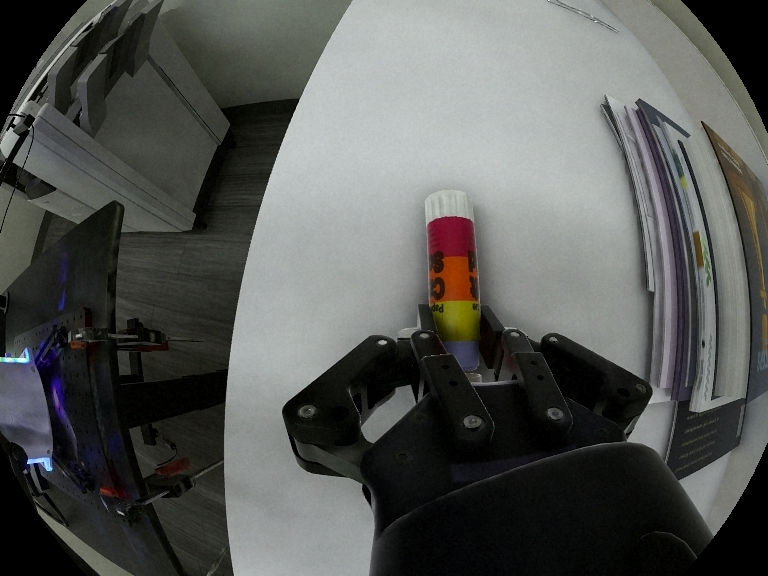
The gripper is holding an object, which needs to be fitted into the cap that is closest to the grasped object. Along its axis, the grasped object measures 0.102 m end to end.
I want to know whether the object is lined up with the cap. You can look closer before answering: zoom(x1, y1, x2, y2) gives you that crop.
zoom(350, 170, 570, 390)
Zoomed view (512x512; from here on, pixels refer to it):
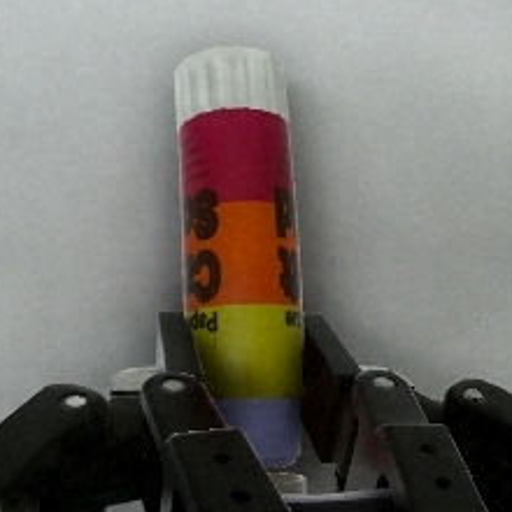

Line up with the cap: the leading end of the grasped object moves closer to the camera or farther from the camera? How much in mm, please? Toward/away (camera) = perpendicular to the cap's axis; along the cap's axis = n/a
Can't tell exactly from this view: probably between 4 mm closer and 16 mm farther. I'd look again from closer, or from another side.

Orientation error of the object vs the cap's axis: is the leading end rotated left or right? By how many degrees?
0°

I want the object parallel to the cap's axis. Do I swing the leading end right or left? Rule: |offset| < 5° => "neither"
neither
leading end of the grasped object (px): [245, 464]
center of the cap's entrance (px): [245, 478]
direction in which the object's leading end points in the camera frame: [-0.01, 0.98, -0.19]

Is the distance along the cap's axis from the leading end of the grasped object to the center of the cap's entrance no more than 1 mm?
no
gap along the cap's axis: 3 mm
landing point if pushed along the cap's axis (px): [245, 478]
